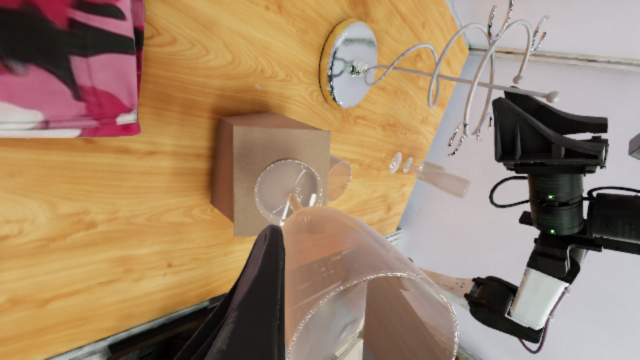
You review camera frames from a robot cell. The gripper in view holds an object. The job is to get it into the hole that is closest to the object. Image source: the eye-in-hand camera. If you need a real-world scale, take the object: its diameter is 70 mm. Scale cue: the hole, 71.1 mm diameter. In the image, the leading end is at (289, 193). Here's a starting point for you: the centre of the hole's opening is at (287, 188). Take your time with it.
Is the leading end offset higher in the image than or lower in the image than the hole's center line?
higher

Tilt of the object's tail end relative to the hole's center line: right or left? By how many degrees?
0°
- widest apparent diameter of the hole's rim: 61 px
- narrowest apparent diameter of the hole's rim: 59 px
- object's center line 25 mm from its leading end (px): (292, 199)
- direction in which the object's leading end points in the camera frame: [-0.22, -0.17, 0.96]

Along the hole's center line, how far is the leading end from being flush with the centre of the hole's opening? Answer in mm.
Can't tell exactly from nearly end-on: roughly 23 to 56 mm. A side view would settle it.
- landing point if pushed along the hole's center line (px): (285, 185)
